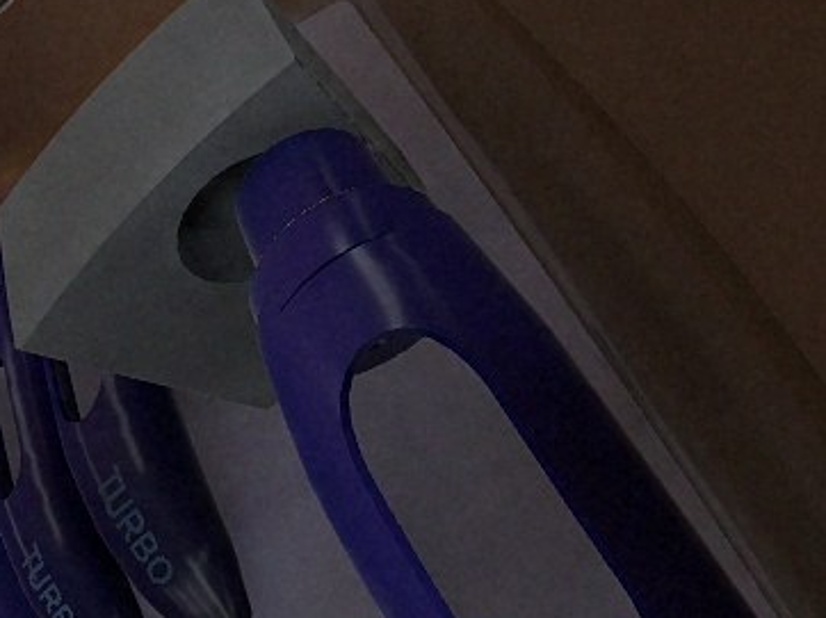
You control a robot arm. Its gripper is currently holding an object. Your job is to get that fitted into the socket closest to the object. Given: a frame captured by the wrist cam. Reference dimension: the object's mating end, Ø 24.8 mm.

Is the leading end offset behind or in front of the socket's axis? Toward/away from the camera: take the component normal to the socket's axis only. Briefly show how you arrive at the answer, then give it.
Leading end at (302, 184), socket at (260, 220)
Gap along the axis ≈ 2.7 mm
Pushed straight in, it lands at (297, 174)
Its miss has a component of 22.2 px toward the viewer
Scale that way ≈ 3.81 px/mm
Offset = 22.2 / 3.81 = 5.8 mm
Answer: in front
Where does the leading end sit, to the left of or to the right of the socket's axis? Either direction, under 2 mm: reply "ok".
right
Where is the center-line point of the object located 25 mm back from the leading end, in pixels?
(362, 291)
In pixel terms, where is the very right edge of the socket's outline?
(339, 177)
